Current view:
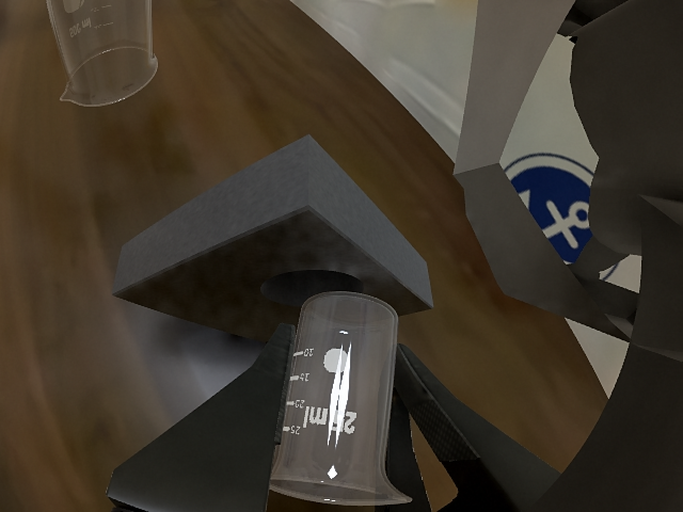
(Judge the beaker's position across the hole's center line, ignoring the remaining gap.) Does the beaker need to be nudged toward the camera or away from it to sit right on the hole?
Toward it
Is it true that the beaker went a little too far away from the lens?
Yes
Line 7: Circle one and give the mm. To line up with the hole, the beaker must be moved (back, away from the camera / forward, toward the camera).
Forward, toward the camera, 4.4 mm
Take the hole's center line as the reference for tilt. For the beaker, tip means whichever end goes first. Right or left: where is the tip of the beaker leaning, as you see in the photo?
right
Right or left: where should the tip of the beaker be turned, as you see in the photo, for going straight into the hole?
left
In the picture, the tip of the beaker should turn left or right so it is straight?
left
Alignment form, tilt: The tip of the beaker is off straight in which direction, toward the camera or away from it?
The tip is off straight by 5° away from the camera.
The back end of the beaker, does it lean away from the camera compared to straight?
No
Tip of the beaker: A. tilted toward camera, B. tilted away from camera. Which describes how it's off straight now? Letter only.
B
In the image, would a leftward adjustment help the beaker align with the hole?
Yes
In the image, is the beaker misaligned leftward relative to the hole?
No
